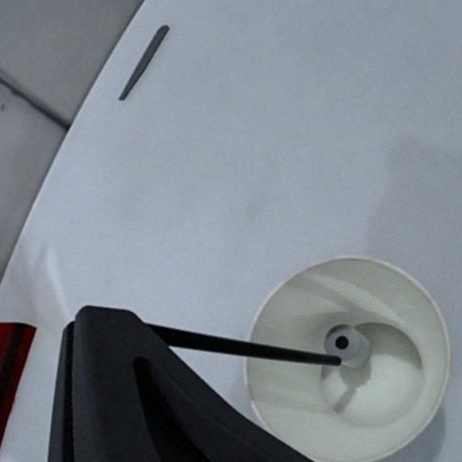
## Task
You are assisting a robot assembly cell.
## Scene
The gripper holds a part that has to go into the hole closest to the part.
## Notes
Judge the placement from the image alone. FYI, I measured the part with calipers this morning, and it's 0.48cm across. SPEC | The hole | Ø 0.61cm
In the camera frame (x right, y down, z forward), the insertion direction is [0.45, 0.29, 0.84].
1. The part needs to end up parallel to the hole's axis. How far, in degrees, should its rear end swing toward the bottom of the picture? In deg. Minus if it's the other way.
-1

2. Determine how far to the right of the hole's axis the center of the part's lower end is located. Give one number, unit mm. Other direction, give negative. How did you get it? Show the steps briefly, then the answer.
Leading end at (336, 361), hole at (341, 342)
Gap along the axis ≈ 3.9 mm
Pushed straight in, it lands at (338, 362)
Its miss has a component of 4.4 px to the left
Scale that way ≈ 2.24 px/mm
Offset = 4.4 / 2.24 = 2.0 mm
So: -2.0

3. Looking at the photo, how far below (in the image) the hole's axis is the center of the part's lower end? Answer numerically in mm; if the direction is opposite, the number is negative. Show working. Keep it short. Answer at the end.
Leading end at (336, 361), hole at (341, 342)
Gap along the axis ≈ 3.9 mm
Pushed straight in, it lands at (338, 362)
Its miss has a component of 19.0 px toward the bottom of the picture
Scale that way ≈ 2.28 px/mm
Offset = 19.0 / 2.28 = 8.3 mm
So: 8.3

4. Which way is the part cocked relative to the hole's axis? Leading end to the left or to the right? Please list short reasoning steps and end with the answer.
Leading end at (336, 361)
50 mm back along its center line: (272, 352)
If it were straight, that would be at (301, 347)
The difference has a component of 30.9 px to the left
At about 2.92 px/mm, that's 30.9 / 2.92 = 10.6 mm
Its rear end leans asin(10.6 / 50) = 12° that way, so its leading end points to the right
So: right

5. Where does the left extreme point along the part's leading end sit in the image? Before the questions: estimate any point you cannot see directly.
(331, 361)

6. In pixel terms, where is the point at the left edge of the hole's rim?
(335, 343)

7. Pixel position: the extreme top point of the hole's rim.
(341, 335)

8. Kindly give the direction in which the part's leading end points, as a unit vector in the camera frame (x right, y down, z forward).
[0.63, 0.24, 0.74]
